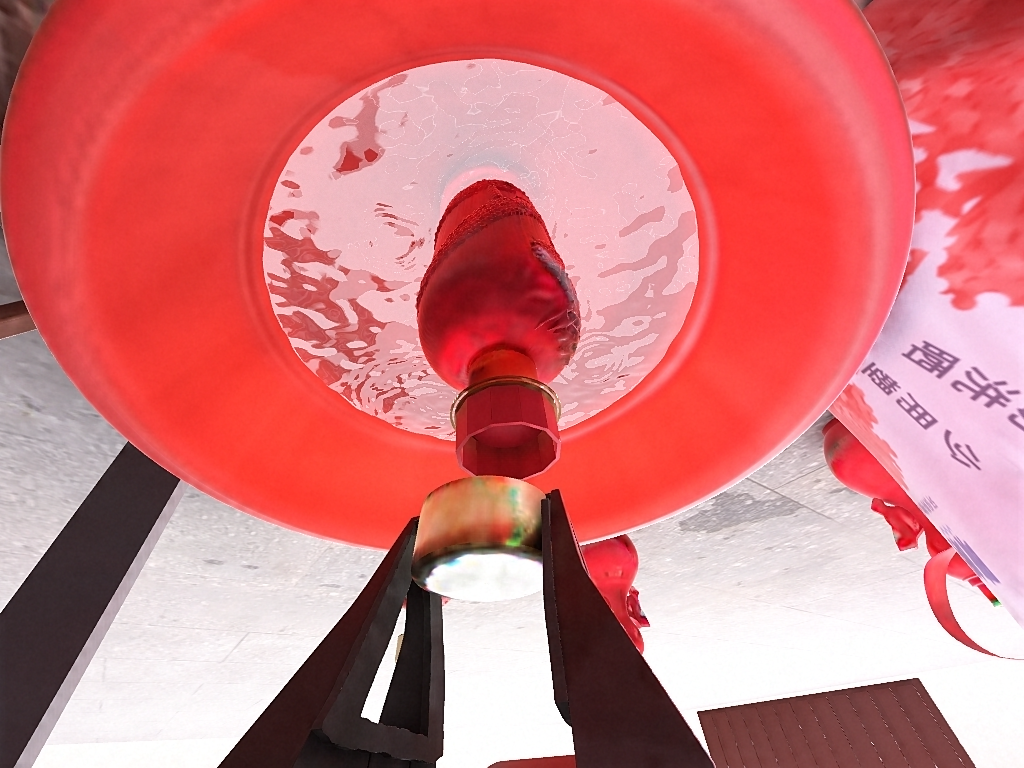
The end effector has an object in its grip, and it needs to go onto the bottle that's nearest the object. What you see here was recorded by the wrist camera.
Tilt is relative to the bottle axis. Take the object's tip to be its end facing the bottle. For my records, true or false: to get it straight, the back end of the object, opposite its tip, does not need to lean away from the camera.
False
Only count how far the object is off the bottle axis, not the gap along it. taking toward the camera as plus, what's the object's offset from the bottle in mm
-6.4 mm
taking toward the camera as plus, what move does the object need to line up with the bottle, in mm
+6.4 mm
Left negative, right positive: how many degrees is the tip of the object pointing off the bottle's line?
2°
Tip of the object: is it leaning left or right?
Right.
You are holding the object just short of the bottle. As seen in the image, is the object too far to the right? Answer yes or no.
No
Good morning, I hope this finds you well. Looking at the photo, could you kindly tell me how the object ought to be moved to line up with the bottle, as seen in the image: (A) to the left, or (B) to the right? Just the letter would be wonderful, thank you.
B
